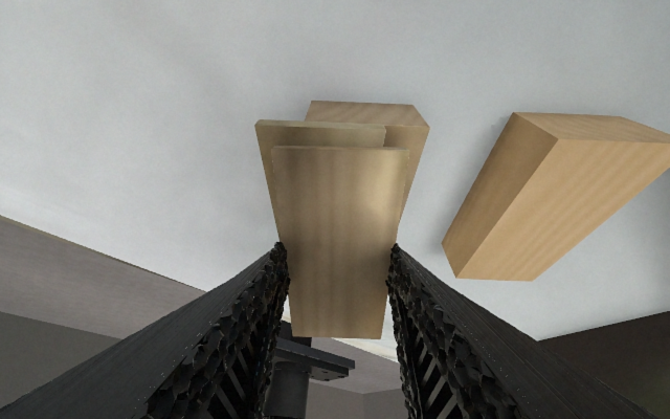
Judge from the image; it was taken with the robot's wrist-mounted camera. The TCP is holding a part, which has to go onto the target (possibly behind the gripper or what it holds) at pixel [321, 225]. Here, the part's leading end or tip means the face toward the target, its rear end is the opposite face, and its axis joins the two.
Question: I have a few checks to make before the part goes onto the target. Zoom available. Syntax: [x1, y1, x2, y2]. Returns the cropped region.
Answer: [150, 39, 530, 419]
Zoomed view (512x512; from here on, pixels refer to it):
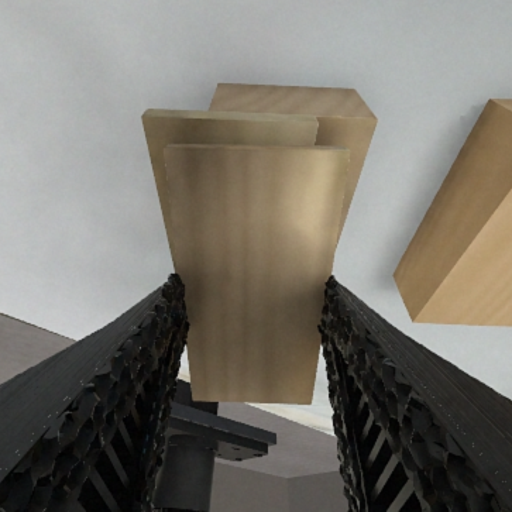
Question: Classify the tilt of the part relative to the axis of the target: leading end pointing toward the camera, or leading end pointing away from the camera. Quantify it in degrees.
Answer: away, 16°
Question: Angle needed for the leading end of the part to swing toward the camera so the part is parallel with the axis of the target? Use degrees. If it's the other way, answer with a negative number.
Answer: +16
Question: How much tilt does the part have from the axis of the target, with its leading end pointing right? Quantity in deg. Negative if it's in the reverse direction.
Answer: +1
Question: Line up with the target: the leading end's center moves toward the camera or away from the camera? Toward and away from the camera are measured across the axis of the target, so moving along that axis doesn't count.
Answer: toward
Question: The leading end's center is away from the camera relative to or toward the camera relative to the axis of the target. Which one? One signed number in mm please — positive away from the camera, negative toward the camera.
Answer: +3.4
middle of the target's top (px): [231, 251]
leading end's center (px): [253, 293]
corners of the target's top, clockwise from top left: [138, 115], [320, 122], [281, 324], [184, 320]
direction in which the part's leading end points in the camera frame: [0.03, -0.43, 0.90]
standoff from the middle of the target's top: 15.9 mm
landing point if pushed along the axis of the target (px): [254, 258]
